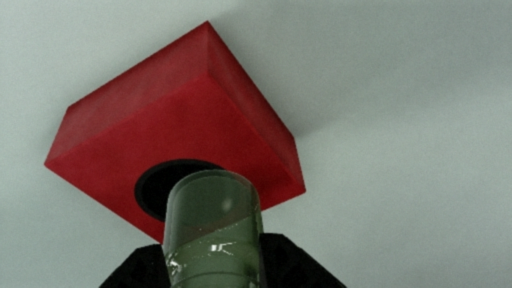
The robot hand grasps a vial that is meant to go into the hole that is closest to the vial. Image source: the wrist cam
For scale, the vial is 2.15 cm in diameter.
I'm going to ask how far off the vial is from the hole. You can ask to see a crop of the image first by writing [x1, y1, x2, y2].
[70, 8, 350, 288]
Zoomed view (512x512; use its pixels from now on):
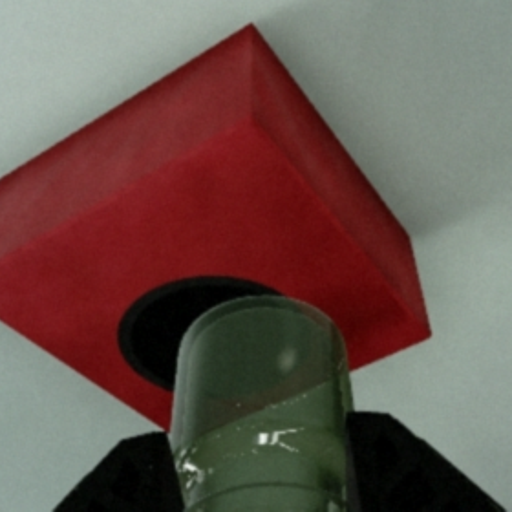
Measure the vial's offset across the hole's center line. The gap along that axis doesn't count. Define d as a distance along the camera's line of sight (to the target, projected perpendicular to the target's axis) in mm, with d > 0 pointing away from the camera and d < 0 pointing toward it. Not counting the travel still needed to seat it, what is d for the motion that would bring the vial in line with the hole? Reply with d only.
2.5
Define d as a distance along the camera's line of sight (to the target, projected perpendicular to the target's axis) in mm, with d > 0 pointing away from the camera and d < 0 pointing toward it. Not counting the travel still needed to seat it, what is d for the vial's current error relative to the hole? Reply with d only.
-2.5
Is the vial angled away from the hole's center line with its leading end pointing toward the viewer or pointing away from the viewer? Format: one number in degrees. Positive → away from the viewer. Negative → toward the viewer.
5
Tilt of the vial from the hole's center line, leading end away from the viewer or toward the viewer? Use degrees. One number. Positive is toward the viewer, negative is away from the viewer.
-5
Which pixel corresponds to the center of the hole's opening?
x=216, y=342
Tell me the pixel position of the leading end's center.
x=263, y=354
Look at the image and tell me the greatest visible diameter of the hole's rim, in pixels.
168 px
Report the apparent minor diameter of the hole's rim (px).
106 px
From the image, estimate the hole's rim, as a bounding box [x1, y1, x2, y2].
[130, 285, 298, 391]
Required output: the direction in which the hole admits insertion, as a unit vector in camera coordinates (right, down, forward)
[-0.08, -0.69, 0.72]
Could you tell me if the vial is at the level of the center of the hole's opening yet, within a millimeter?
no
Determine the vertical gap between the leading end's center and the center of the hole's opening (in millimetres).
4.0 mm
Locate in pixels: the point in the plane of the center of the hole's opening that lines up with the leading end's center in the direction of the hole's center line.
x=263, y=330
